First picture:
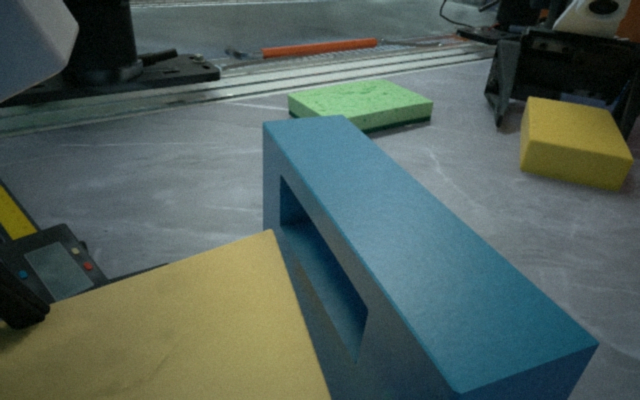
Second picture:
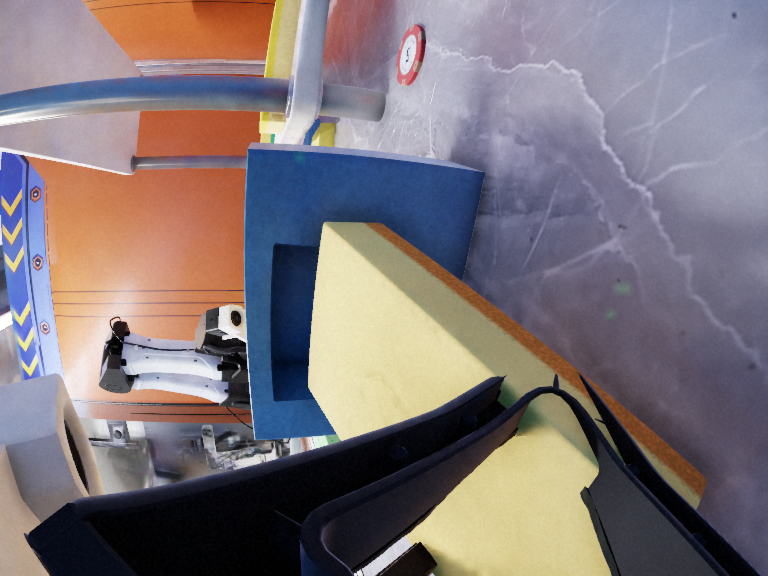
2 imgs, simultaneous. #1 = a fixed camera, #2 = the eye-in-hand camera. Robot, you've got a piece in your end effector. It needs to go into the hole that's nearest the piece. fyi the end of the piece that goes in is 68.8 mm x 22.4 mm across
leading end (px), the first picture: [305, 319]
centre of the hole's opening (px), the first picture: [313, 256]
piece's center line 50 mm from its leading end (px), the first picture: [139, 381]
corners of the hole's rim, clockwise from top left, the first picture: [280, 172], [368, 306], [358, 369], [279, 224]
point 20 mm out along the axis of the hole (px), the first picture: [250, 269]
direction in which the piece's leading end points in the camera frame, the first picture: [0.94, -0.31, 0.13]
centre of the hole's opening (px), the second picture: [300, 331]
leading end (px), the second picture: [339, 310]
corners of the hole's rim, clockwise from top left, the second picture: [271, 244], [338, 245], [325, 398], [272, 401]
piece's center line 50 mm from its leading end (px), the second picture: [420, 407]
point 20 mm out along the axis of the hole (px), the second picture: [307, 362]
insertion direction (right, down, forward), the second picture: [-0.30, -0.42, 0.86]
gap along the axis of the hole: 7 mm
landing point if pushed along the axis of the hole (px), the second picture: [336, 301]
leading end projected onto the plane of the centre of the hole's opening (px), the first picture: [326, 314]
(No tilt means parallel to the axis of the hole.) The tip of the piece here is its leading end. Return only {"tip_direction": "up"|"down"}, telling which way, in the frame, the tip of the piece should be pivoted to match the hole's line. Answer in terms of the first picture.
{"tip_direction": "down"}
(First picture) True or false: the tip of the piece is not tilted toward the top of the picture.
False
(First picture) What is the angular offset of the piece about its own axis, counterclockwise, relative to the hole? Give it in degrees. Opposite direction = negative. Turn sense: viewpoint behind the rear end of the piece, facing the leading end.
0.2
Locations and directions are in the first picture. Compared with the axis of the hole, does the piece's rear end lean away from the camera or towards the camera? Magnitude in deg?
away, 13.9°
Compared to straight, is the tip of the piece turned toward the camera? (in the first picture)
Yes
